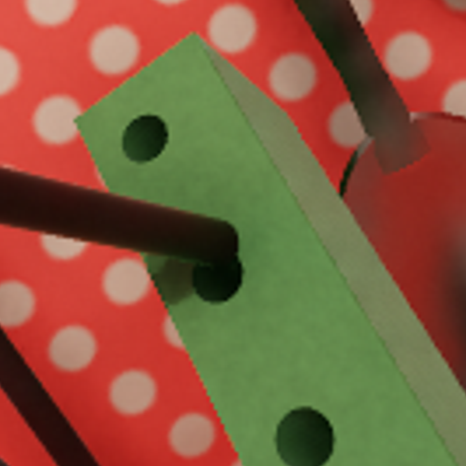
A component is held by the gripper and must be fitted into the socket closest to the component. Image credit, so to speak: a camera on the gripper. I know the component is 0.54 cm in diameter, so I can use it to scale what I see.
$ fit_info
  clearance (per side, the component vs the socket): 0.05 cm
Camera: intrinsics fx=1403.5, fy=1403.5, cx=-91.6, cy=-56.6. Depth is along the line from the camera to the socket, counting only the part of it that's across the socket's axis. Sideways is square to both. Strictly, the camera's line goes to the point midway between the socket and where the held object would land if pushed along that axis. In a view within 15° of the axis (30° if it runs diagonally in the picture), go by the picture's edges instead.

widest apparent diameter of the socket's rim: 57 px
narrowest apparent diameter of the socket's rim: 51 px
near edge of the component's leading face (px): (237, 255)
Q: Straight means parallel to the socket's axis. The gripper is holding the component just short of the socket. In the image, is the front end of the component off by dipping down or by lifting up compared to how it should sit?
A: up
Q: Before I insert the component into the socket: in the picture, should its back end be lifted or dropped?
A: Lifted
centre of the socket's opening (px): (217, 275)
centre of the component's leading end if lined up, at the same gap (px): (214, 273)
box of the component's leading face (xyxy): [198, 219, 240, 268]
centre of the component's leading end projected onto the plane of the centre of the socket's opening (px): (222, 245)
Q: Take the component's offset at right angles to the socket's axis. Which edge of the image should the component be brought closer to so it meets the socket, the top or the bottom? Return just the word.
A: bottom
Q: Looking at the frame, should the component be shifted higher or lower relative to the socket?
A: Lower
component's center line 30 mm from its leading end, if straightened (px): (80, 147)
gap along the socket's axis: 0.7 mm
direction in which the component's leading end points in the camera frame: [0.68, 0.26, 0.68]
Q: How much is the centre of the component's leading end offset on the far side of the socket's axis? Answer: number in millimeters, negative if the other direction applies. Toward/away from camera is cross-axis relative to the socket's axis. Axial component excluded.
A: 1.5
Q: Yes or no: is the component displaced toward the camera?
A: No
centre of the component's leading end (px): (219, 243)
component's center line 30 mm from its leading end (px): (55, 207)
